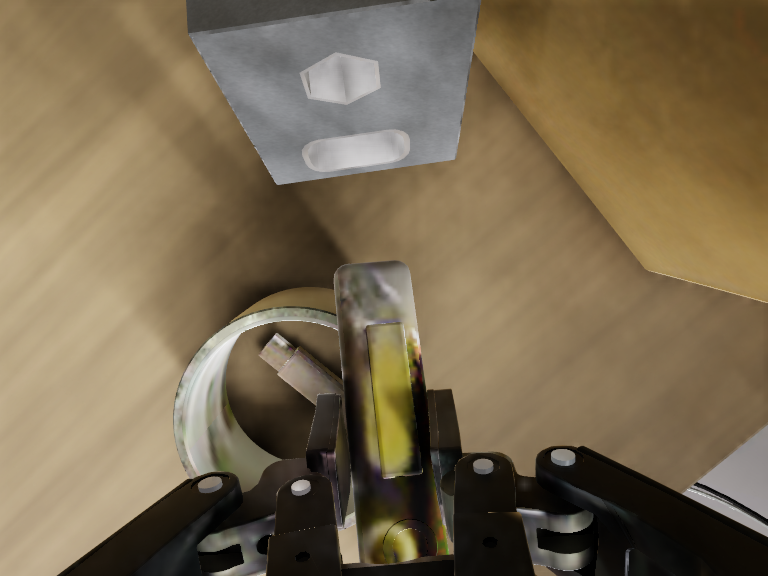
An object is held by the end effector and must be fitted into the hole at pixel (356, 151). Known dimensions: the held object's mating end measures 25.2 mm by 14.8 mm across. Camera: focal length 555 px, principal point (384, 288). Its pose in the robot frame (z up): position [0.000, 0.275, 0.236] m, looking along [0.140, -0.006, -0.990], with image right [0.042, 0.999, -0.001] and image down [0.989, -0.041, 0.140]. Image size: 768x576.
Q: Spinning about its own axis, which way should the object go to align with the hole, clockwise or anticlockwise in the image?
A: It should go anticlockwise.
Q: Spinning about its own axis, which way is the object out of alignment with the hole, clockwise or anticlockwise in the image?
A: It's out clockwise.
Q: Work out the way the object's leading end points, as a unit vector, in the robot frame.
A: [-0.89, -0.08, -0.44]
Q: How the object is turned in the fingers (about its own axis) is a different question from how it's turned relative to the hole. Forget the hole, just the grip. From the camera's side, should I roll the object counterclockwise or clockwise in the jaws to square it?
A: counterclockwise
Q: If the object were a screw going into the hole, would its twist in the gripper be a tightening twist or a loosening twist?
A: It would be a tightening twist of 8 degrees.
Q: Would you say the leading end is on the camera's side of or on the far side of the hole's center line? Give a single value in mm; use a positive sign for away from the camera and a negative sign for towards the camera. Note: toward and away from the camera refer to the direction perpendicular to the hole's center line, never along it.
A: 20.3
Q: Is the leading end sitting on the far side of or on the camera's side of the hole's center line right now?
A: Far side
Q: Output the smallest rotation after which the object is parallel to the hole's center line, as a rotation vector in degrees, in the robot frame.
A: [-1, 5, 0]
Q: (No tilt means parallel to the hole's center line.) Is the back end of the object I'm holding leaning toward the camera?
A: Yes.
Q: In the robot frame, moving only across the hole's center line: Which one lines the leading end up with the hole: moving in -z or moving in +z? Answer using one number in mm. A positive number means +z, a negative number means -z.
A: 18.9
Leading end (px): (370, 265)
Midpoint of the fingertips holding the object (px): (388, 414)
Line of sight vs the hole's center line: 62°
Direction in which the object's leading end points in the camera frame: [-0.11, -0.94, 0.32]
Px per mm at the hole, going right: 3.2
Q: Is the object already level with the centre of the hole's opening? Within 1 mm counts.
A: No
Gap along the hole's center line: 31.1 mm
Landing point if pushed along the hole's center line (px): (359, 179)
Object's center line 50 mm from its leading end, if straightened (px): (390, 418)
